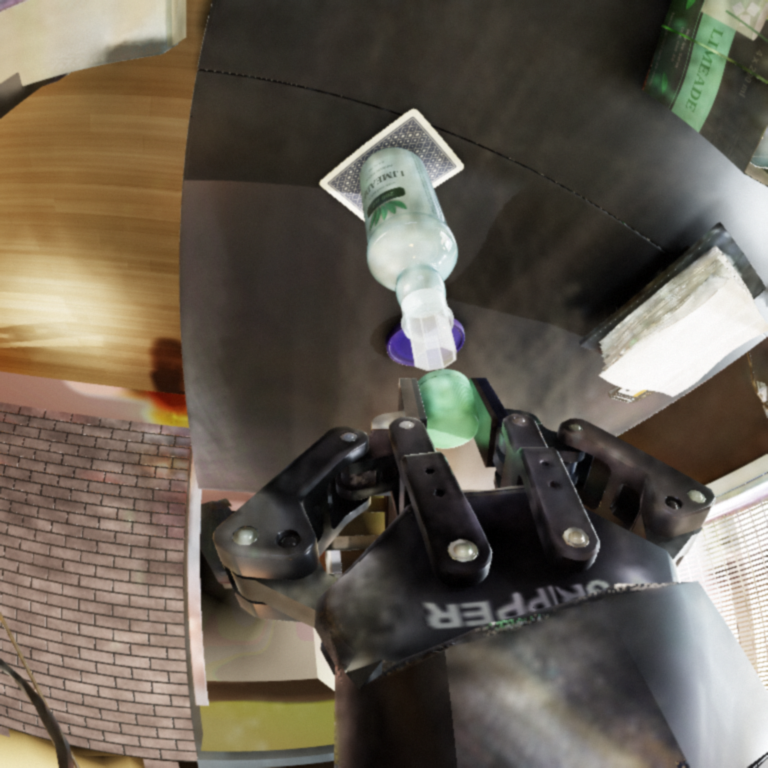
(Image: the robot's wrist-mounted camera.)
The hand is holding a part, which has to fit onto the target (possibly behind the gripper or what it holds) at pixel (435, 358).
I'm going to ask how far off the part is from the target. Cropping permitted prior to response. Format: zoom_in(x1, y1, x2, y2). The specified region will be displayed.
zoom_in(350, 330, 520, 500)
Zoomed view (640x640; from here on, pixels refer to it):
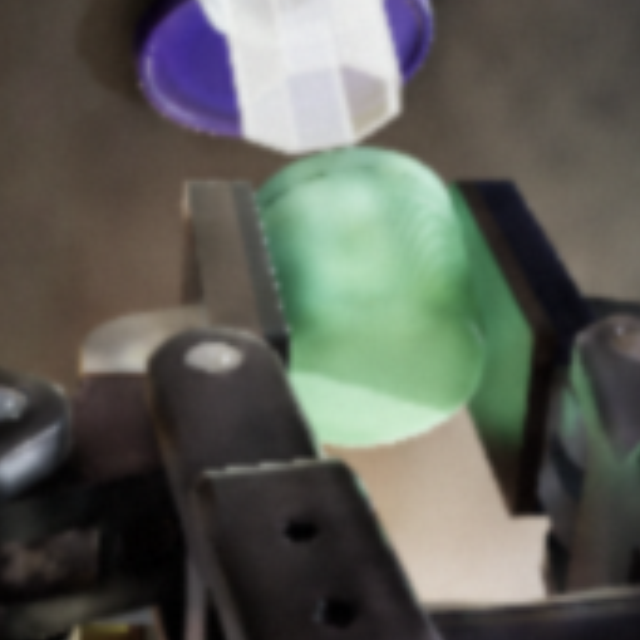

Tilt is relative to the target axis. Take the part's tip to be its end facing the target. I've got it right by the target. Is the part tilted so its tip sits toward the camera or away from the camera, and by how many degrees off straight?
Tip away from the camera, 18°

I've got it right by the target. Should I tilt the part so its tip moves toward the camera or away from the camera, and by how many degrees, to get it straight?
Tip toward the camera, 18°
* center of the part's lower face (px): (346, 228)
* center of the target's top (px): (321, 107)
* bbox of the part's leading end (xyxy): [239, 146, 451, 302]
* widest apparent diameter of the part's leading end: 215 px
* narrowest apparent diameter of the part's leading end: 152 px
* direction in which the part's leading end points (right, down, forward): [-0.03, -0.68, 0.73]
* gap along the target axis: 15 mm
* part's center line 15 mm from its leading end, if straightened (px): (369, 346)
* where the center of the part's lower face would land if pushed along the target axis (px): (323, 116)
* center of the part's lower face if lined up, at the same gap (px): (344, 220)
